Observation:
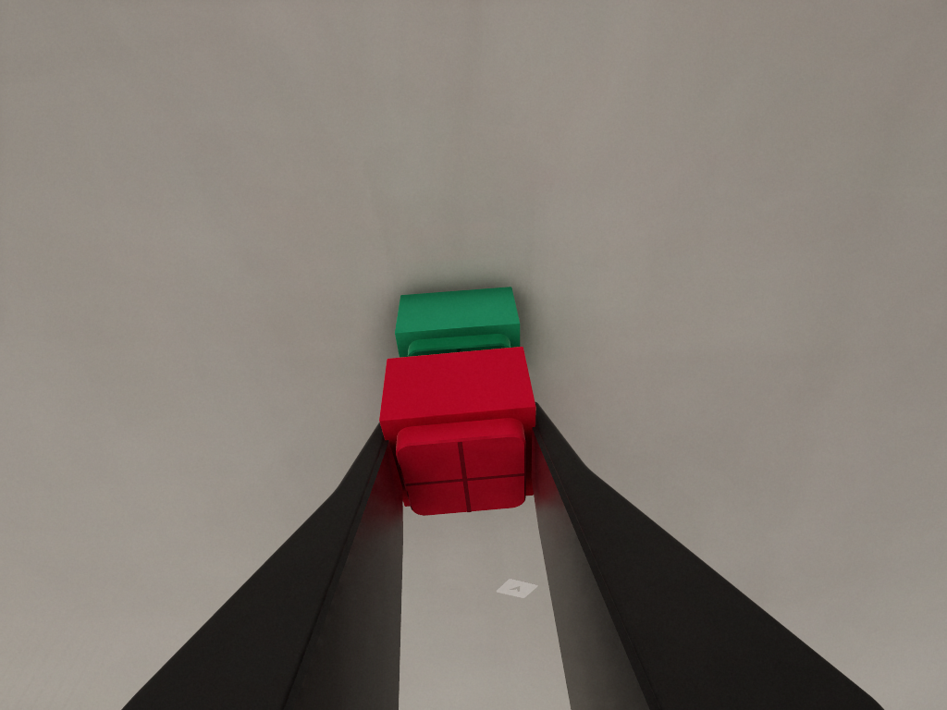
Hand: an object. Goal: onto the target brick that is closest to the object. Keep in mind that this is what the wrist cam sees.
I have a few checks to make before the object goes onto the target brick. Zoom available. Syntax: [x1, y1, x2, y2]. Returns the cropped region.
[330, 320, 560, 550]
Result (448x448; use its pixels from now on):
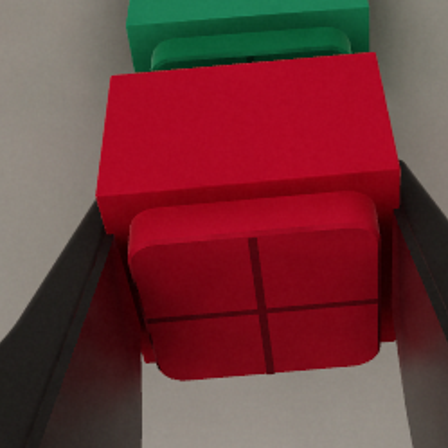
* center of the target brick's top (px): (257, 132)
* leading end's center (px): (254, 155)
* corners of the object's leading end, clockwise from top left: (109, 74), (375, 50), (375, 223), (151, 243)
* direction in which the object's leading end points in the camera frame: [-0.06, -0.65, 0.76]
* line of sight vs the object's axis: 46°
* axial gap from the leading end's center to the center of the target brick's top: 5.6 mm
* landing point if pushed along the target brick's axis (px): (253, 127)
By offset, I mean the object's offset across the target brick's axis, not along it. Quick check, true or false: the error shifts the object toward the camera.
True
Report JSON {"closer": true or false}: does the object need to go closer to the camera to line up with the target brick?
{"closer": false}
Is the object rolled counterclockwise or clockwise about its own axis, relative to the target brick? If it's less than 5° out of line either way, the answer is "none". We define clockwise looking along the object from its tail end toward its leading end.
none
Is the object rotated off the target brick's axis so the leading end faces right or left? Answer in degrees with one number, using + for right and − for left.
-1
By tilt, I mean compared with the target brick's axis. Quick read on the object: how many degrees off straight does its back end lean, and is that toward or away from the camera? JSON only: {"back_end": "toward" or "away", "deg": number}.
{"back_end": "away", "deg": 4}
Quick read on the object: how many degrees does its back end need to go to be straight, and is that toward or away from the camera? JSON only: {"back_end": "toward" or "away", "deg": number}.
{"back_end": "toward", "deg": 4}
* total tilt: 4°
